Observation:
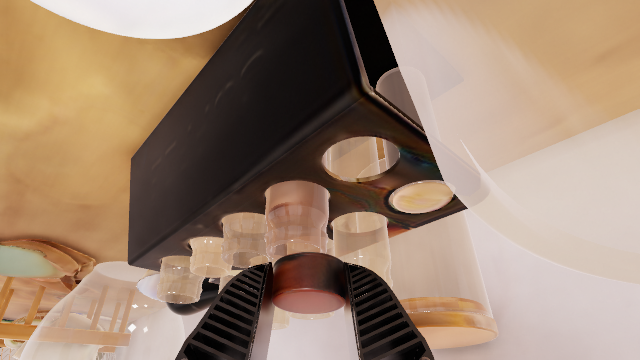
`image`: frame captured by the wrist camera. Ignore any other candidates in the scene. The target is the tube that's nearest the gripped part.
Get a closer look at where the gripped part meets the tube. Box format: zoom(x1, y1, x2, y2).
zoom(200, 180, 380, 360)
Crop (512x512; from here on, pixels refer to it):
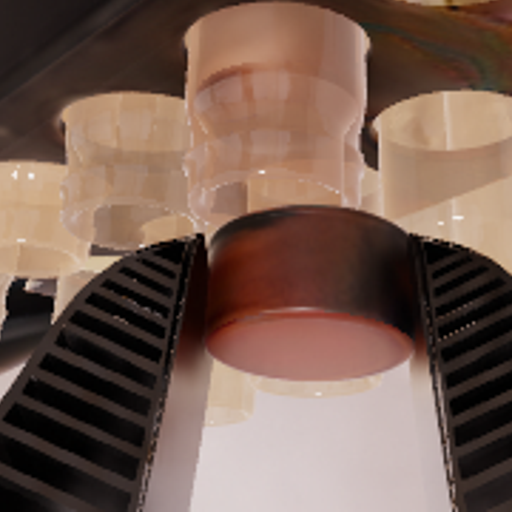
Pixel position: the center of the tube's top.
x=273, y=209
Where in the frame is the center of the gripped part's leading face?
x=313, y=250
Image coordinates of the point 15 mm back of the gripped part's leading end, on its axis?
x=309, y=351
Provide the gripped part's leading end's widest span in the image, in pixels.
209 px
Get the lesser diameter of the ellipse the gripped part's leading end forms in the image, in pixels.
86 px
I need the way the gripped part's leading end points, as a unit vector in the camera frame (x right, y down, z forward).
[0.01, -0.79, 0.61]
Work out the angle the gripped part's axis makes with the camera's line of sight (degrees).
66 degrees
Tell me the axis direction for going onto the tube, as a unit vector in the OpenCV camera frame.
[-0.01, -0.84, 0.54]
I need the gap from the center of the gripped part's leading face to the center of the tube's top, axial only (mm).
5.7 mm
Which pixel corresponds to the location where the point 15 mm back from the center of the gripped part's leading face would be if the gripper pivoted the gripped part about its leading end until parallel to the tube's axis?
x=312, y=354
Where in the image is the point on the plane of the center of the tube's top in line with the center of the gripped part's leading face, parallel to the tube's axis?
x=313, y=213
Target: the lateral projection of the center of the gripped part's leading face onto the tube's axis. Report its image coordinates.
x=272, y=246
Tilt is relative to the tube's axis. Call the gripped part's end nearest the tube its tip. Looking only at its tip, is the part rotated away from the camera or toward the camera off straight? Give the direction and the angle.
Away from the camera, 5°
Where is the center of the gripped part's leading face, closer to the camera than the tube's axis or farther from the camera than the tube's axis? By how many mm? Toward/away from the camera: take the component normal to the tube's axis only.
Farther, 1.8 mm
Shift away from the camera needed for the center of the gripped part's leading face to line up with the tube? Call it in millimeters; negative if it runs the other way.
-1.8
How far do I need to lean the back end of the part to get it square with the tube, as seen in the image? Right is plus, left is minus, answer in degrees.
2°
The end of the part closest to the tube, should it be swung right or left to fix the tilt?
It should be swung left.
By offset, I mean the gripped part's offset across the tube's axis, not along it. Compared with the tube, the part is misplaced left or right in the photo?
Right
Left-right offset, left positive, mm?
-6.0 mm
